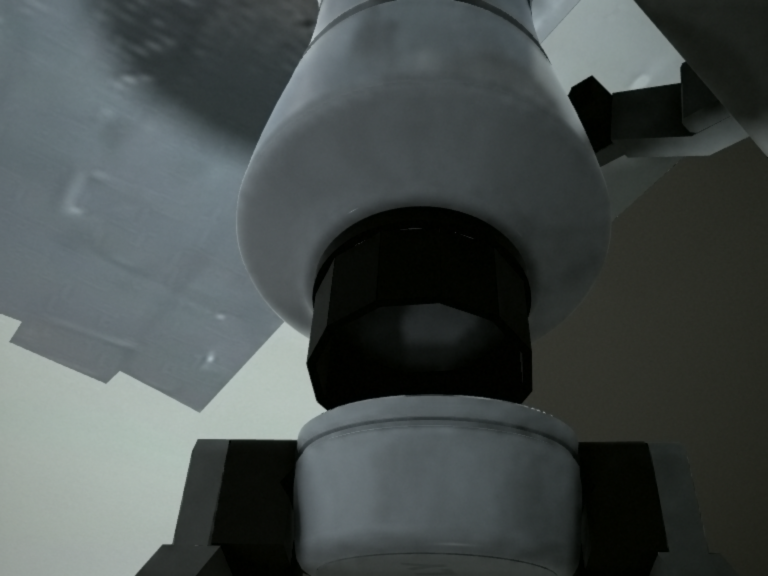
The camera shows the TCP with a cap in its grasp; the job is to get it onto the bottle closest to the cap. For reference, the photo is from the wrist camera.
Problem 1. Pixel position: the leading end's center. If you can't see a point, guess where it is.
(436, 443)
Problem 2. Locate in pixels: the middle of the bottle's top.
(420, 377)
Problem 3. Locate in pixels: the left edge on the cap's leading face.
(298, 440)
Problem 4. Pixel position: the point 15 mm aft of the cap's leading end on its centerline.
(436, 549)
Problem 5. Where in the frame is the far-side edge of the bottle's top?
(420, 446)
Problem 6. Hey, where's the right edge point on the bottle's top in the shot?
(535, 378)
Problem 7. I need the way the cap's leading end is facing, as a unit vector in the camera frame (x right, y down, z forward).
[0.03, -0.88, 0.47]
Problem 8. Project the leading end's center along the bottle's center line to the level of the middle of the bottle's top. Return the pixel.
(436, 388)
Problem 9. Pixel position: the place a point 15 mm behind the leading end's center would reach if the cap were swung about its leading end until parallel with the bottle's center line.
(437, 535)
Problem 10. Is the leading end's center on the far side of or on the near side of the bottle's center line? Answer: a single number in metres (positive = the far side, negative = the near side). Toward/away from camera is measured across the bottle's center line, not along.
0.0027
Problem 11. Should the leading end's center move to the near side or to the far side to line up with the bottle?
near side
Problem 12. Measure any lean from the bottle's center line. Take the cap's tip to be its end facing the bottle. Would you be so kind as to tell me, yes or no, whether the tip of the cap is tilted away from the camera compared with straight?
No
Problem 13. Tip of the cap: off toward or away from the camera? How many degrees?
Toward, 19°
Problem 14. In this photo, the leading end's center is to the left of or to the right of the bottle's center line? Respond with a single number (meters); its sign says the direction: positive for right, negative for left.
0.0025
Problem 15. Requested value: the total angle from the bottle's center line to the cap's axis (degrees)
19°
